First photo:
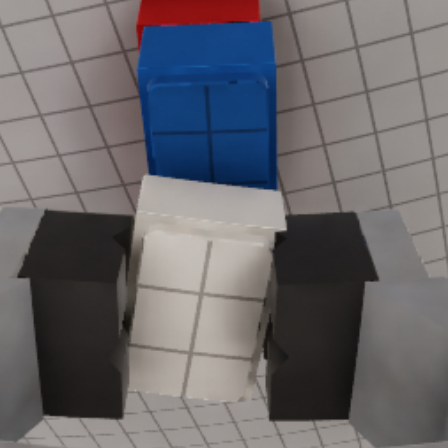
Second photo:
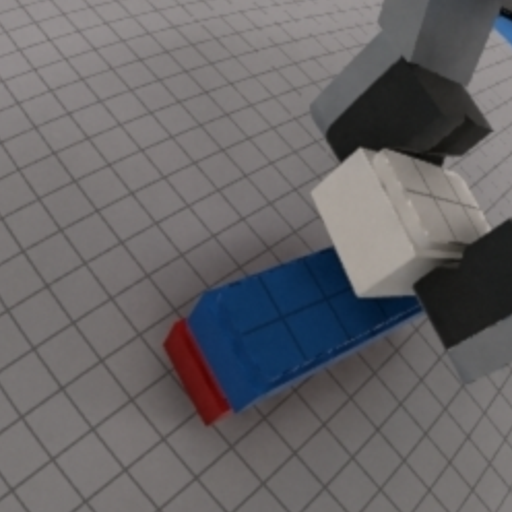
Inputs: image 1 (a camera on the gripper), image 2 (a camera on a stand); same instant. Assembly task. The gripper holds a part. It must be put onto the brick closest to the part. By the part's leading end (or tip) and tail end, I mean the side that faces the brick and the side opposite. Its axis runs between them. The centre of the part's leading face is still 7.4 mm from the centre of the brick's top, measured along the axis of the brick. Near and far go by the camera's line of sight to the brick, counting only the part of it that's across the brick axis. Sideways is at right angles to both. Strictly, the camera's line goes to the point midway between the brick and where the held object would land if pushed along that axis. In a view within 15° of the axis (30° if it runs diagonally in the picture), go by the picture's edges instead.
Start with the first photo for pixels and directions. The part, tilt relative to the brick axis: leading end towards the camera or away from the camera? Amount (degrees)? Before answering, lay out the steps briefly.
If it were straight, the part would be seen about 47° from end-on
It's seen about 31° from end-on
Its tail end leans 47 - 31 = 16° towards the camera, so its leading end points away from the camera
Final answer: Away, 16°
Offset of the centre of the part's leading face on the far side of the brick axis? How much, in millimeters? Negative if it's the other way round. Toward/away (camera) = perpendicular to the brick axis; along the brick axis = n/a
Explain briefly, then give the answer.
The first photo: leading end at (198, 270), brick at (215, 231)
The second photo: leading end at (386, 246), brick at (365, 281)
Let g be the gap along the axis, d the offset away from the first photo's camera, and s the offset to the right in the first photo
s ≈ -1.9 mm
In the first photo it looks 4.9 mm out along the axis: 0.7 g + 0.72 d + 0.01 s = 4.9
In the second photo it looks 5.6 mm out along the axis: 0.68 g - 0.7 d - 0.23 s = 5.6
Solving: g = 7.3 mm, d = -0.3 mm
Final answer: -0.3
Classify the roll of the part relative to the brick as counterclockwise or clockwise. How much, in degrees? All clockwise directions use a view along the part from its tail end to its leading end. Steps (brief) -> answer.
Across its leading end, its midline runs from (131, 261) to (264, 278)
Matched to the brick, that would run from (131, 272) to (265, 267)
So it's rolled about 11° clockwise
Final answer: Clockwise, 11°
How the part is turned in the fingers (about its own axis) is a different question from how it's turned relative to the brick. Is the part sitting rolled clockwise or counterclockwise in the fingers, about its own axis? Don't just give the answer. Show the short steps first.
Across its leading end, its midline runs from (131, 261) to (264, 278)
Square in the fingers, that would run from (131, 269) to (265, 270)
So it's rolled about 8° clockwise
Final answer: Clockwise
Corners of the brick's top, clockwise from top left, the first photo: (143, 84), (269, 80), (271, 339), (173, 341)
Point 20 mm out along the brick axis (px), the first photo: (212, 355)
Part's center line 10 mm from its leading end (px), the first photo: (196, 316)
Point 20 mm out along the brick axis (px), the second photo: (445, 210)
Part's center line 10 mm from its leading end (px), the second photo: (439, 207)
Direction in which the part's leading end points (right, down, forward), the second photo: [-0.62, 0.46, 0.64]
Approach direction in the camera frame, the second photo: [-0.40, 0.40, 0.82]
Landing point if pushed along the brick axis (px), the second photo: (361, 270)
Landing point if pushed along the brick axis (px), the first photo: (200, 228)
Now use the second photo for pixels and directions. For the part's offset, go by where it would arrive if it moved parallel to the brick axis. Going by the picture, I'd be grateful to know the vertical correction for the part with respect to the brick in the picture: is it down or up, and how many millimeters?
Down, 1.7 mm
